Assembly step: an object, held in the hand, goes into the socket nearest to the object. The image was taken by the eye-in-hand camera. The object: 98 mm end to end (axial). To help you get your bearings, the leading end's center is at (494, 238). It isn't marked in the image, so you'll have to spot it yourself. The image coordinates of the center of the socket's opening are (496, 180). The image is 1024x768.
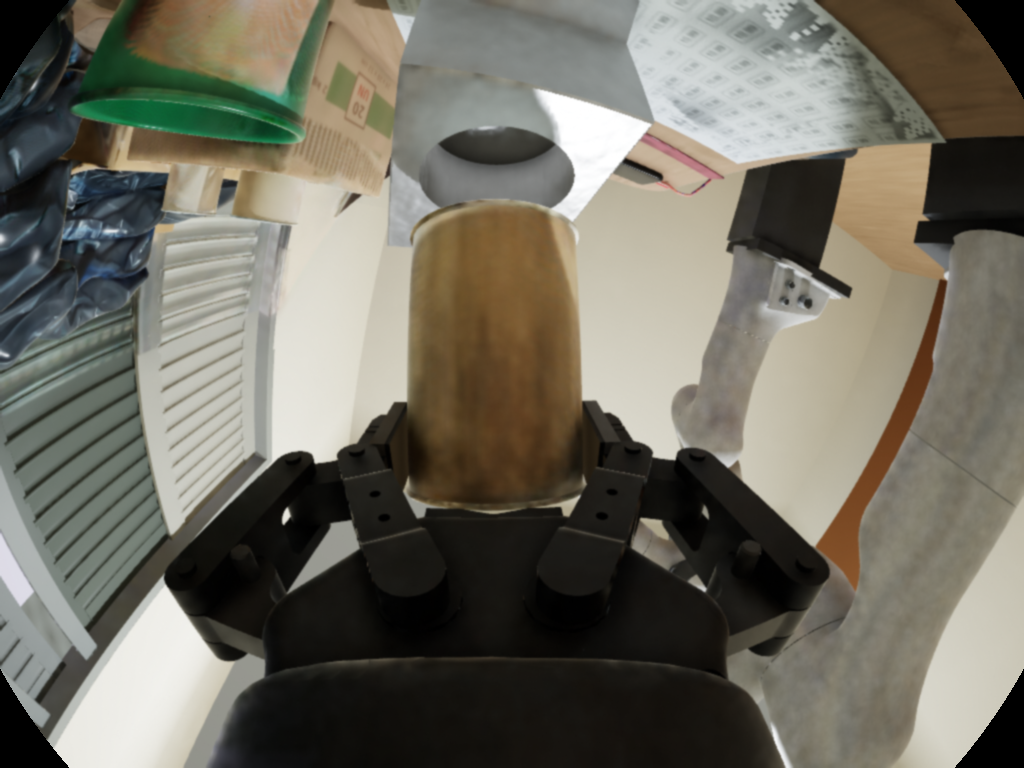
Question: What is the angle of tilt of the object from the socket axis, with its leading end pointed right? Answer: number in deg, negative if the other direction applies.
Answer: -0.8
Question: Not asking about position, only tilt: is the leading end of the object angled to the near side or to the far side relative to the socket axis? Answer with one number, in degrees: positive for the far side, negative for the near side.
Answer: -7.6
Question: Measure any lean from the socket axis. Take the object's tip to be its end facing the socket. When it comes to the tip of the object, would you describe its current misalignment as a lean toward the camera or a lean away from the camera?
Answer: Toward
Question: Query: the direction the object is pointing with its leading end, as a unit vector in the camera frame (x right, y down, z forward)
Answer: [-0.02, -1.00, 0.06]
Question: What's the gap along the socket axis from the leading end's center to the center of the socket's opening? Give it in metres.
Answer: 0.0303 m
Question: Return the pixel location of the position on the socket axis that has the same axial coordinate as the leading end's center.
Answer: (496, 237)
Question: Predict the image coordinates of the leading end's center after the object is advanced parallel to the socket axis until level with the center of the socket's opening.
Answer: (494, 180)
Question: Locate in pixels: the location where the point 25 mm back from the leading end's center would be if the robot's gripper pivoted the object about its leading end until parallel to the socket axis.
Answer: (494, 294)
